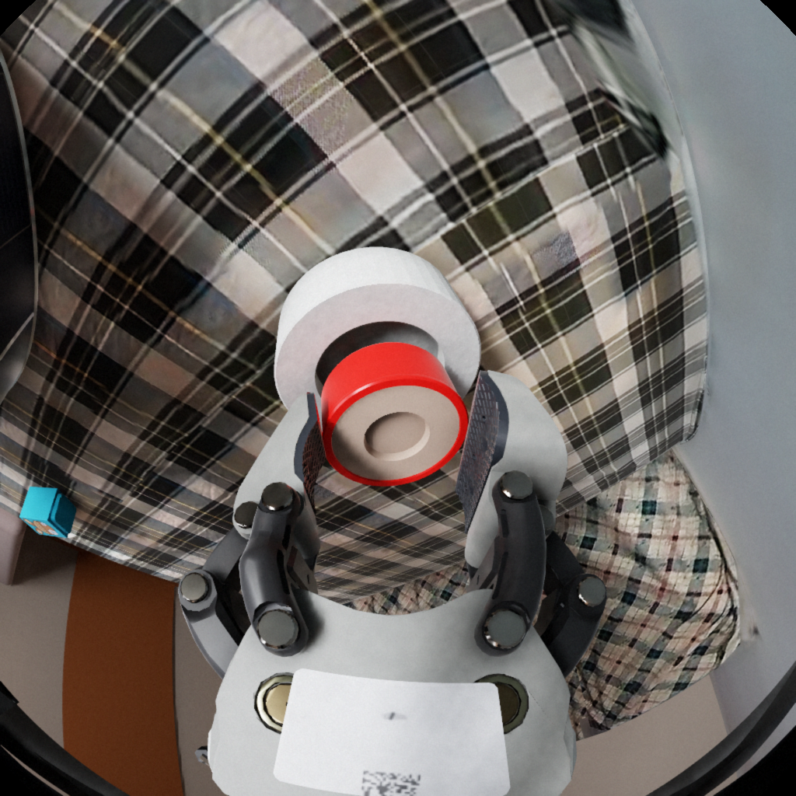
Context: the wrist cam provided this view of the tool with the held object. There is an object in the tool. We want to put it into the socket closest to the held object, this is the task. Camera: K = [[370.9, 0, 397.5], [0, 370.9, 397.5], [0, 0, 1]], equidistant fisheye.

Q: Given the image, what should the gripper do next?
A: Tilt the object's tail end 7° away from the viewer, pivoting on its leading end. Move the object 5.9 mm toward the viewer. Then guide it straight in.
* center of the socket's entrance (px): [381, 376]
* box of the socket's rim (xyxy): [315, 321, 444, 420]
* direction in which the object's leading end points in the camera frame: [-0.19, -0.61, 0.77]
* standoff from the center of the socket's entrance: 6.1 mm
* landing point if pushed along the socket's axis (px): [383, 386]
